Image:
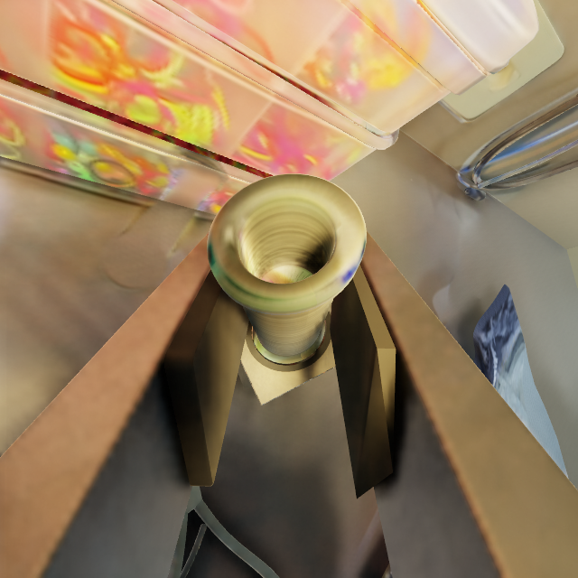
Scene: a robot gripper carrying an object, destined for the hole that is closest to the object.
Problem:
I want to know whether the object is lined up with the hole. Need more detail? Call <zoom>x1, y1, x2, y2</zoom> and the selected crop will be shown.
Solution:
<zoom>190, 210, 390, 410</zoom>
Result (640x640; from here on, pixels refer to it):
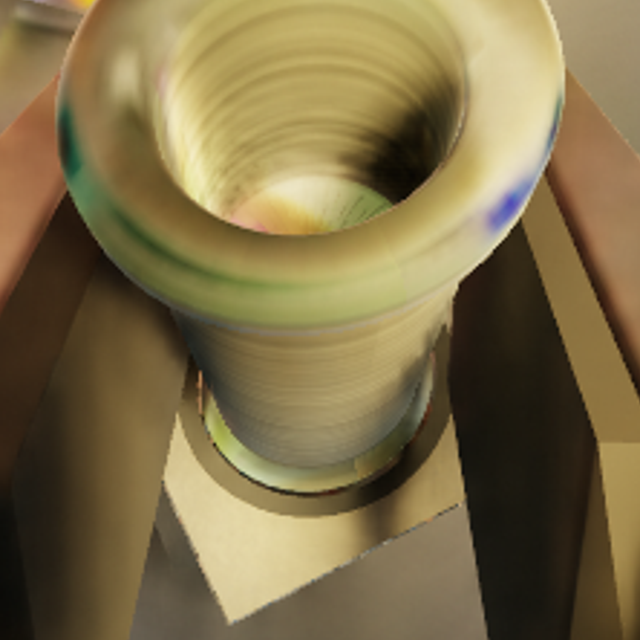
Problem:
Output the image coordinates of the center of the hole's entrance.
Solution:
[318, 381]
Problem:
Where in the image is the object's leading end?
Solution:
[316, 379]
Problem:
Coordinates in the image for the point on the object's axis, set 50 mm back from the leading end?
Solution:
[282, 173]
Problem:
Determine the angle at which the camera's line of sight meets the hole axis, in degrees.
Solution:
4°
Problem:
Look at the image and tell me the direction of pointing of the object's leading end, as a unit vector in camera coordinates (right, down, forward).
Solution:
[0.03, 0.29, 0.96]
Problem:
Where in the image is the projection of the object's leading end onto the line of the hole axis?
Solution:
[321, 379]
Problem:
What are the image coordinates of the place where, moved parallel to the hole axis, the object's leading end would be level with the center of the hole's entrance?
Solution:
[313, 381]
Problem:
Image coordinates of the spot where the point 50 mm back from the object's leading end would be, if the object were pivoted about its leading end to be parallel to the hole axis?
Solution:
[388, 327]
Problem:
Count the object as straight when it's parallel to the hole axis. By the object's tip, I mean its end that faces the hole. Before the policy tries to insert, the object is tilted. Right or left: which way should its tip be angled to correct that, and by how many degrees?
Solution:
Left, 5 degrees
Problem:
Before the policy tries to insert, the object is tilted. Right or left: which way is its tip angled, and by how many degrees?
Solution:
Right, 5 degrees
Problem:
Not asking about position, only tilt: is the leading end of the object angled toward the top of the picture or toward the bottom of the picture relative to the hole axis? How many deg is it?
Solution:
Down, 8°
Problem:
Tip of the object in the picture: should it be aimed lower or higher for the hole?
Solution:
higher
